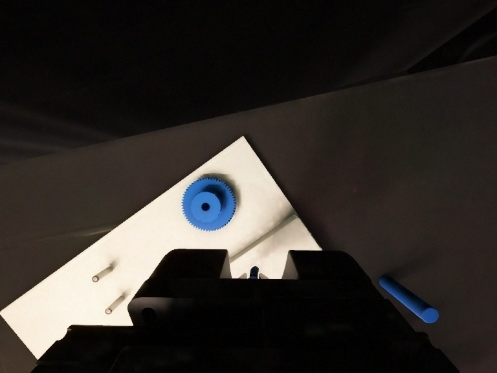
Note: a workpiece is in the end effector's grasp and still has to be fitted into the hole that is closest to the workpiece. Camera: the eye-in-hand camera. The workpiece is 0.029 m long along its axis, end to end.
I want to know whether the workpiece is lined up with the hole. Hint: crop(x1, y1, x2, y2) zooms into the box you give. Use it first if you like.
crop(200, 200, 300, 300)
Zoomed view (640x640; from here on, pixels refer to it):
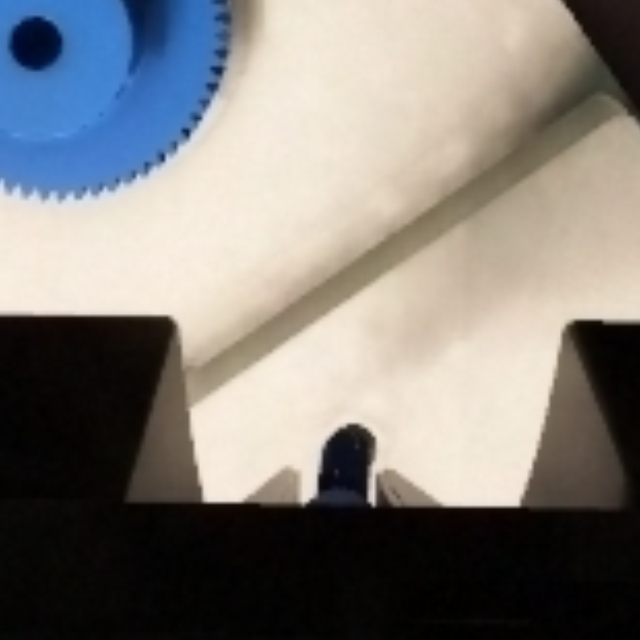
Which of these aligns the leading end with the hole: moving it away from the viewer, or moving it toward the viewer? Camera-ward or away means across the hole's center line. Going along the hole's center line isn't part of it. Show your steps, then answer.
Leading end at [345, 453], hole at [352, 449]
Gap along the axis ≈ 13.7 mm
Pushed straight in, it lands at [343, 406]
Its miss has a component of 42.6 px toward the viewer
Scale that way ≈ 5.44 px/mm
Offset = 42.6 / 5.44 = 7.8 mm
Final answer: Away
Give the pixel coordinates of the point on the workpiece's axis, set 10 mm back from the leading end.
[343, 489]
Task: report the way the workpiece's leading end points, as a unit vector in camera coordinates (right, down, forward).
[0.08, 0.00, 1.00]
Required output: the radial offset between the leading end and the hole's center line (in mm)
7.9
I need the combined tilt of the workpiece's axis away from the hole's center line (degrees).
5
